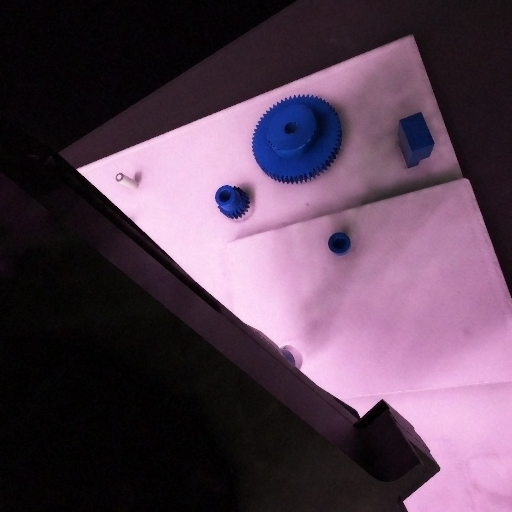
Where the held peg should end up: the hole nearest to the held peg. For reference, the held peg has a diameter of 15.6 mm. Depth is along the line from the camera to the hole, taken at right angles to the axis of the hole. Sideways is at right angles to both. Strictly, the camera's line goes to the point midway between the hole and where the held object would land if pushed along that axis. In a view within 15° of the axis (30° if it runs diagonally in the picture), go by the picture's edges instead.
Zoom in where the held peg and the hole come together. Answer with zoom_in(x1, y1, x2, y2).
zoom_in(240, 310, 340, 410)
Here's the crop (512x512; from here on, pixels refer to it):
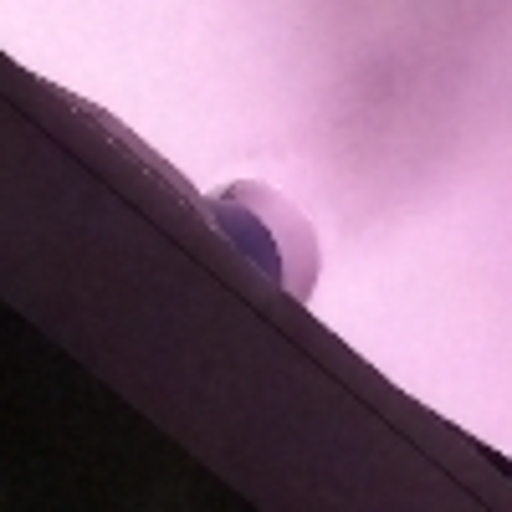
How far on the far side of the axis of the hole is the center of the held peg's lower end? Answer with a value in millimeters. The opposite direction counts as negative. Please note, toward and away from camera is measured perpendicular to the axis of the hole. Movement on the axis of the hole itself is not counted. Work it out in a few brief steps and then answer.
Leading end at (213,277), hole at (248,253)
Gap along the axis ≈ 27.4 mm
Pushed straight in, it lands at (273,244)
Its miss has a component of 26.8 px towards the camera
Scale that way ≈ 8.27 px/mm
Offset = 26.8 / 8.27 = 3.2 mm
Answer: -3.2
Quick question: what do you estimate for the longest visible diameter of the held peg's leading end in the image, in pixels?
163
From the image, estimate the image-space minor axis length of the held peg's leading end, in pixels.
140
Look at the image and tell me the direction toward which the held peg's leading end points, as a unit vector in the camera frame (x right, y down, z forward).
[0.47, 0.29, 0.83]
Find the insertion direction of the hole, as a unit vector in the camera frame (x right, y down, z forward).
[0.33, 0.17, 0.93]
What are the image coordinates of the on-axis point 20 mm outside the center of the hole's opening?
(203,278)
